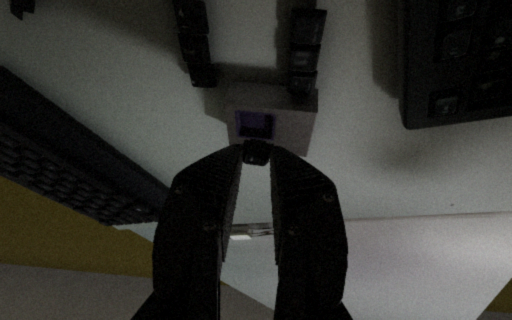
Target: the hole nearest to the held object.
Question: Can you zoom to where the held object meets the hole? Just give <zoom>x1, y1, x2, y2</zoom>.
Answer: <zoom>190, 80, 310, 200</zoom>
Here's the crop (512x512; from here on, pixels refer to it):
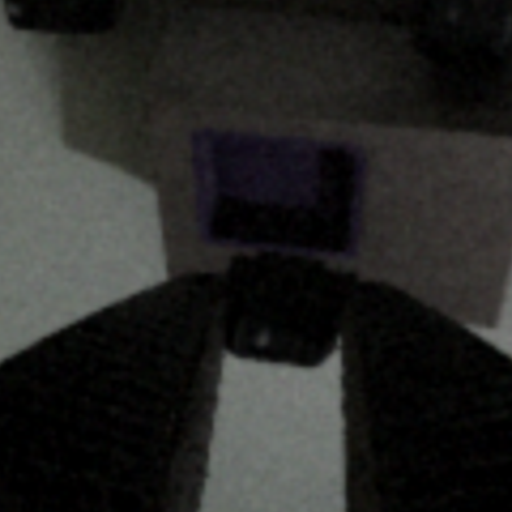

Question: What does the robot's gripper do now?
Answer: Swing the held object's back end 6° left and 5° farther from the camera, pivoting on its leading end. Roll it 10° counterclockwise, as seen from its back end. Move the held object 3 mm left and 8 mm farther from the camera. Then push it straight in.

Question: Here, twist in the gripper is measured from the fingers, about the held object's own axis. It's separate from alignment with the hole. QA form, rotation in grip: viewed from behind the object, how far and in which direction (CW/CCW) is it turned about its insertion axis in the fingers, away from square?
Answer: 9° CW

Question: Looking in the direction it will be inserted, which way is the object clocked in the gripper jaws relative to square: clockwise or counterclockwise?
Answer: Clockwise

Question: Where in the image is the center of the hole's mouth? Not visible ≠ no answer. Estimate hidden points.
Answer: (278, 197)

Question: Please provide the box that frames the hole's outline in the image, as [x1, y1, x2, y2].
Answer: [201, 136, 355, 252]

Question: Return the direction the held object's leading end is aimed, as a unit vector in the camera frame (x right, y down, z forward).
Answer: [0.03, -0.77, 0.64]

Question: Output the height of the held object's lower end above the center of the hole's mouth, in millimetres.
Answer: 22 mm

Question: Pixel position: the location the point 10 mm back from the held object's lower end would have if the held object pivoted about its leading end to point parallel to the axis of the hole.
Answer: (275, 334)

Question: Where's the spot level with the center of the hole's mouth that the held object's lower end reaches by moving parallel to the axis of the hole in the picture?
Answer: (305, 168)

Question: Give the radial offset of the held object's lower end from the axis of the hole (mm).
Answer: 8 mm

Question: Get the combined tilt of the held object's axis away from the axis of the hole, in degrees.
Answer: 7°
